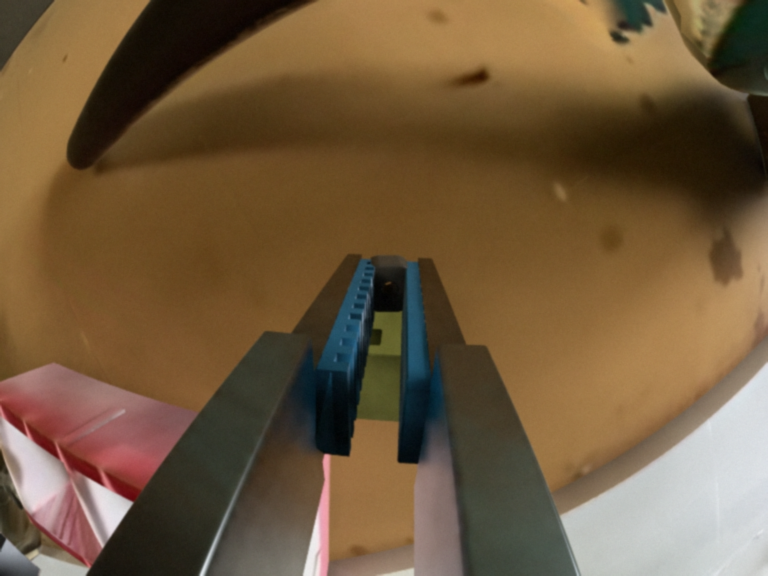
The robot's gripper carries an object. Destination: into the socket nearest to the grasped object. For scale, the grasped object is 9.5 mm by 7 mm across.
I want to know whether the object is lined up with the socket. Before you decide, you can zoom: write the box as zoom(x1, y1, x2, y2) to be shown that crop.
zoom(270, 210, 460, 400)
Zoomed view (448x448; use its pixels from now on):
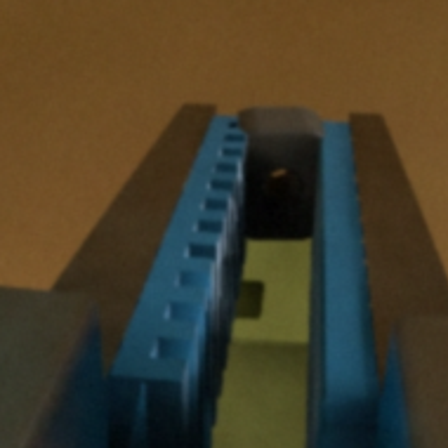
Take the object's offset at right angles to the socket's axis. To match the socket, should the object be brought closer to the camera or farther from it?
Farther
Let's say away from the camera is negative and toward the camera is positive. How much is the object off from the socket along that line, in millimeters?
+6 mm
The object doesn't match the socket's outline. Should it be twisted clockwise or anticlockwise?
clockwise
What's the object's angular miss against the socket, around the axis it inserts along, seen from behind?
8 degrees counterclockwise
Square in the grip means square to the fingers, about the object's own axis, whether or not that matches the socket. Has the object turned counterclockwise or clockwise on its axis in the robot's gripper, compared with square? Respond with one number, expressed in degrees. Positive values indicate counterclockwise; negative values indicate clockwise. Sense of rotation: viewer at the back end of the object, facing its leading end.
8
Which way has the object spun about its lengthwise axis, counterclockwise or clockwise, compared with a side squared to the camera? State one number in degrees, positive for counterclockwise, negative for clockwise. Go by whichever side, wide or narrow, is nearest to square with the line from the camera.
6
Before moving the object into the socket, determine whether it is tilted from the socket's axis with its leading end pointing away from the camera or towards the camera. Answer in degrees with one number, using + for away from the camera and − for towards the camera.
-2
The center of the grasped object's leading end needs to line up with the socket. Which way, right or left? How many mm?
Left, 6 mm
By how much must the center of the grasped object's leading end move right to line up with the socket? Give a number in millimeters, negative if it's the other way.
-6
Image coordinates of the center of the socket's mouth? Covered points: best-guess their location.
(220, 297)
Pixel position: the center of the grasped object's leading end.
(275, 226)
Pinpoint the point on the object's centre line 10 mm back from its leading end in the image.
(279, 139)
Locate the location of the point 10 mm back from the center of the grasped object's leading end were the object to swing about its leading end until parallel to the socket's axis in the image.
(279, 141)
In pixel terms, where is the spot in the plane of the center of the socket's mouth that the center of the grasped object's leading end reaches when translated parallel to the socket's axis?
(271, 329)
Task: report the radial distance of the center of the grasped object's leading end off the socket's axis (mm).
9 mm
